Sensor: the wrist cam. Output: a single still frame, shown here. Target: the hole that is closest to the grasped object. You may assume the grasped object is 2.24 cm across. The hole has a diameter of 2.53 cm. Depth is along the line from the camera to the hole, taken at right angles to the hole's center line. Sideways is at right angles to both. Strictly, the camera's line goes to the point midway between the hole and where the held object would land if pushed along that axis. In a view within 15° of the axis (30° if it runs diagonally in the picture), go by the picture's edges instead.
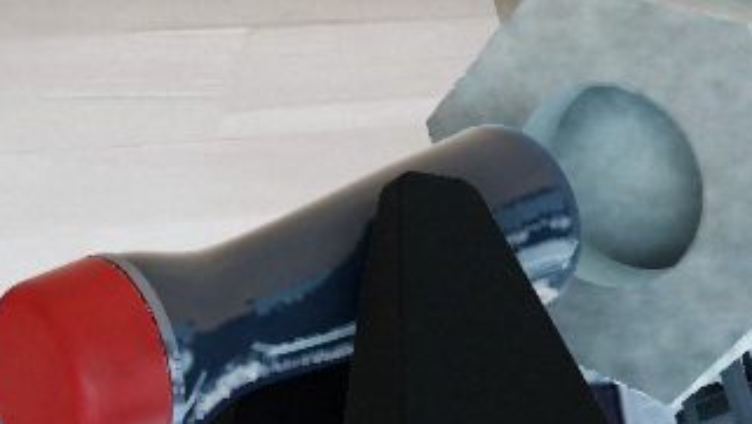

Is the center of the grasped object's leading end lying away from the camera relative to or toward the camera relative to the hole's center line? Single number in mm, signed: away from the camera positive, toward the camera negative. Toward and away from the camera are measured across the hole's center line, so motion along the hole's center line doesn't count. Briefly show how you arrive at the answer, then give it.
Leading end at (508, 214), hole at (603, 183)
Gap along the axis ≈ 9.9 mm
Pushed straight in, it lands at (548, 200)
Its miss has a component of 57.7 px away from the camera
Scale that way ≈ 7.02 px/mm
Offset = 57.7 / 7.02 = 8.2 mm
Final answer: 8.2
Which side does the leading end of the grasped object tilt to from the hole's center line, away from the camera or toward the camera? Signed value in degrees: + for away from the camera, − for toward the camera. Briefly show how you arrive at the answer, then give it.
Leading end at (508, 214)
50 mm back along its center line: (160, 342)
If it were straight, that would be at (214, 318)
The difference has a component of 65.5 px away from the camera
At about 7.61 px/mm, that's 65.5 / 7.61 = 8.6 mm
Its rear end leans asin(8.6 / 50) = 10° that way, so its leading end points toward the camera
Final answer: -10
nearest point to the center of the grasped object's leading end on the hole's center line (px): (565, 197)
